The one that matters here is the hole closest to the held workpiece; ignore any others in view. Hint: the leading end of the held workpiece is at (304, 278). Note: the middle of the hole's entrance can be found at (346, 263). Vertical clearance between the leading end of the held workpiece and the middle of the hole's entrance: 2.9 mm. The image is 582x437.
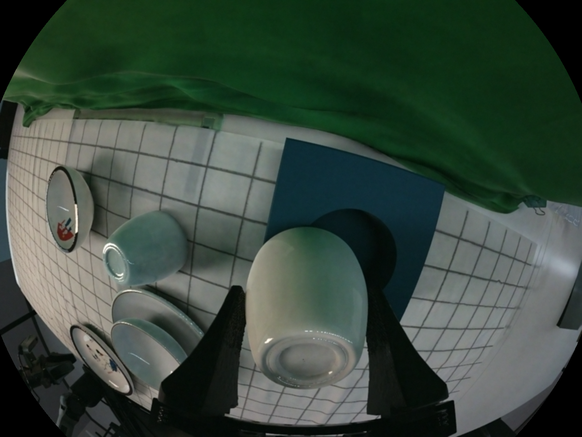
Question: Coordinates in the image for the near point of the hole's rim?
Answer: (333, 210)
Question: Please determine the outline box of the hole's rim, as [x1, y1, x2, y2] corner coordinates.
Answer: [292, 208, 396, 309]
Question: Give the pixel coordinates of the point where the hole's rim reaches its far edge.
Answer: (356, 307)
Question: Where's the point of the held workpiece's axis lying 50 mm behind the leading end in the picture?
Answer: (306, 325)
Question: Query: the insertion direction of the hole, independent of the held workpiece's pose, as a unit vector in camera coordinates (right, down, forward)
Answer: [0.05, -0.15, 0.99]
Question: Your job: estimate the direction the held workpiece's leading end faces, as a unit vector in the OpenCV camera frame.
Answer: [0.04, -0.22, 0.97]
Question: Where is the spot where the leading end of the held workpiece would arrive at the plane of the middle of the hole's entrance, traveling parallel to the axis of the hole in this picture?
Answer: (304, 277)
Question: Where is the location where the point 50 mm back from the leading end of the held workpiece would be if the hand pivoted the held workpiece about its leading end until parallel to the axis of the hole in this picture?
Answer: (305, 320)
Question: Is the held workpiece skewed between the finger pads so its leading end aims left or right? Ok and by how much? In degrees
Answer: Left, 0.8 deg
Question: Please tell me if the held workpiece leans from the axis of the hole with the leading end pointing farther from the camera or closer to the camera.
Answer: Closer
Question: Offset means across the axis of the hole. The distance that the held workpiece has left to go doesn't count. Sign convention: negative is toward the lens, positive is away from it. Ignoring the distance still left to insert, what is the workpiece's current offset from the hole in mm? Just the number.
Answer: 2
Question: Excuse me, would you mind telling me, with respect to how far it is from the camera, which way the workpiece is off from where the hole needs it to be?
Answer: Too far from the camera
